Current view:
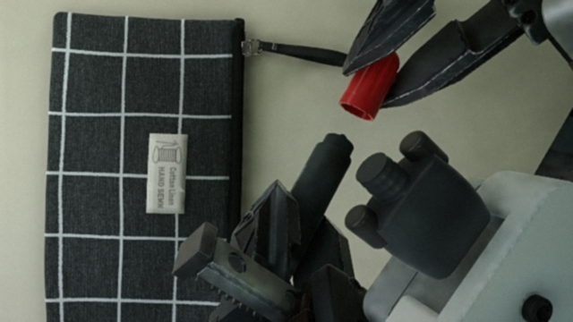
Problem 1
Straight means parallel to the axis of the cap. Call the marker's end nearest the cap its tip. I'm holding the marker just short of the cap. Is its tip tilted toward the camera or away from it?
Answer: Away from the camera.
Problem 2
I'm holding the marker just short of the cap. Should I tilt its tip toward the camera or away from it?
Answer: Toward the camera.
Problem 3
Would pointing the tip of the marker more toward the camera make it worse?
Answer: No
